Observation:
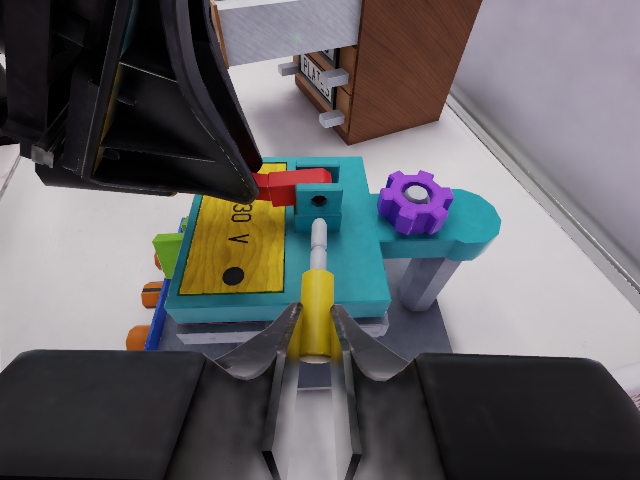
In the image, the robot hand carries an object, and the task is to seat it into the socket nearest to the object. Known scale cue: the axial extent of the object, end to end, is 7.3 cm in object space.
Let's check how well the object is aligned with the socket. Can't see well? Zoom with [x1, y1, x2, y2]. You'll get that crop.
[260, 150, 380, 270]
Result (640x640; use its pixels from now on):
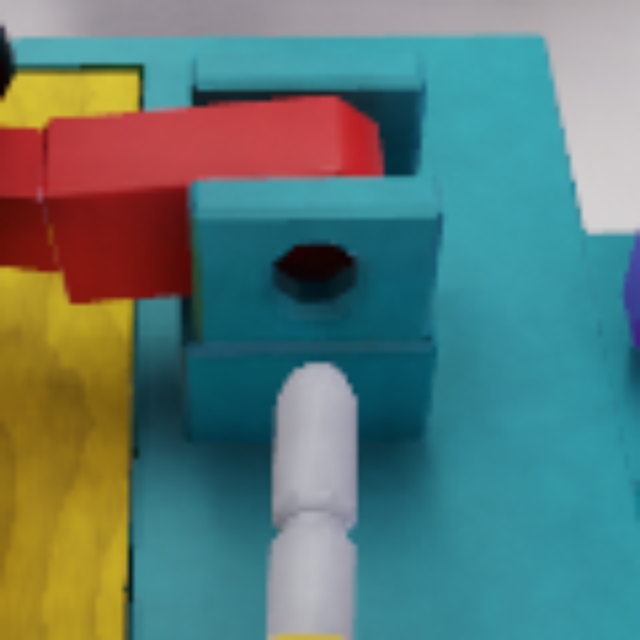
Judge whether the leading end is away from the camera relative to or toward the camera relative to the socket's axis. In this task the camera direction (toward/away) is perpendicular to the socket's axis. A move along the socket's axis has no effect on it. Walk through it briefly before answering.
Leading end at (317, 376), socket at (316, 281)
Gap along the axis ≈ 21.0 mm
Pushed straight in, it lands at (311, 231)
Its miss has a component of 50.5 px toward the camera
Scale that way ≈ 6.29 px/mm
Offset = 50.5 / 6.29 = 8.0 mm
Final answer: Toward
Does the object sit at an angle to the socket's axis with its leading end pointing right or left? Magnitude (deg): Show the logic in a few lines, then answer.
Leading end at (317, 376)
30 mm back along its center line: (310, 634)
If it were straight, that would be at (328, 626)
The difference has a component of 18.7 px left
At about 10.85 px/mm, that's 18.7 / 10.85 = 1.7 mm
Its back end leans asin(1.7 / 30) = 3° that way, so its leading end points right
Final answer: Right, 3°
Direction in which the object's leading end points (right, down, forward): [0.02, -0.83, 0.56]
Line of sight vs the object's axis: 53°
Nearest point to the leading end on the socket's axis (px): (322, 425)
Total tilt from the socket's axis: 4°
